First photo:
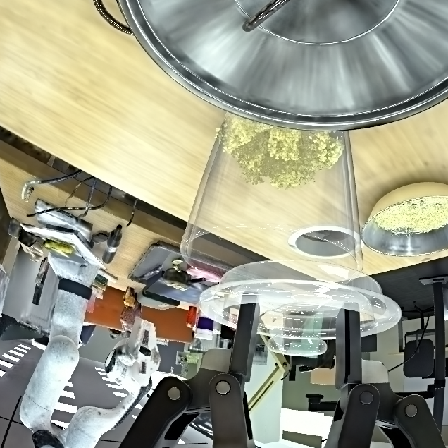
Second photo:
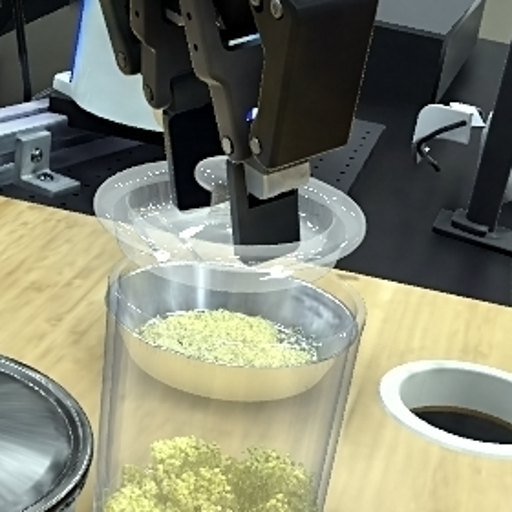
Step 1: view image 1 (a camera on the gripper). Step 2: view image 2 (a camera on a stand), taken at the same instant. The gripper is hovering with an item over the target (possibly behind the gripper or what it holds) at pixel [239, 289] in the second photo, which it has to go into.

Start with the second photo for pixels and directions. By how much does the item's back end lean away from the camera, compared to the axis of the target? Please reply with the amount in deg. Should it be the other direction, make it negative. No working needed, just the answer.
-3

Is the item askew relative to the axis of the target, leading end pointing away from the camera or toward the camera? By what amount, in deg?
Away, 3°

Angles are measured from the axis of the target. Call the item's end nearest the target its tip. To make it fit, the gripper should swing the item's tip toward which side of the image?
Left

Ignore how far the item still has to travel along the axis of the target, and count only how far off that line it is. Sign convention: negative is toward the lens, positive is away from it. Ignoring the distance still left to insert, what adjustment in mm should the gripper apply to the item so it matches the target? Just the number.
-14

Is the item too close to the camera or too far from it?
Too far

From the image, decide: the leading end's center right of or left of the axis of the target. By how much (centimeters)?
Left, 0.6 cm

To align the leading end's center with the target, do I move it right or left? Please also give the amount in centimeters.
Right, 0.6 cm

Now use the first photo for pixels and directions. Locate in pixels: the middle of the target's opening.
[270, 269]

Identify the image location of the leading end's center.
[300, 291]

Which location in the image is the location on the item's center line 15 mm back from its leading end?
[298, 322]

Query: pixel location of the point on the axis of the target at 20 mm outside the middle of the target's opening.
[266, 311]

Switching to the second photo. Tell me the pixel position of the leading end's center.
[228, 247]

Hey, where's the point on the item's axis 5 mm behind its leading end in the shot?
[229, 233]

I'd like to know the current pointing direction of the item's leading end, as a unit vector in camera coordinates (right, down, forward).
[-0.11, 0.89, 0.43]

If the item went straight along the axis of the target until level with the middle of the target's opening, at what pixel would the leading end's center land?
[224, 271]

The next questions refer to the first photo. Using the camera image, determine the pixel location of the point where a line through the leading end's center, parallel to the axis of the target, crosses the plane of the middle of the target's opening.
[301, 273]

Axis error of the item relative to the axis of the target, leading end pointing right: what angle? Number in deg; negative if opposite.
+1

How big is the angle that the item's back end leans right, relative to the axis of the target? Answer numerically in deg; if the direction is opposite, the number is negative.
-1

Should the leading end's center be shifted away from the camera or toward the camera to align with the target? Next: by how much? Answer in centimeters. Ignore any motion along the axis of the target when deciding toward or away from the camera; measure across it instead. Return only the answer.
Toward, 0.3 cm

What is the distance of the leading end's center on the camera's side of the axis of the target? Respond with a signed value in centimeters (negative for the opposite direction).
-0.3
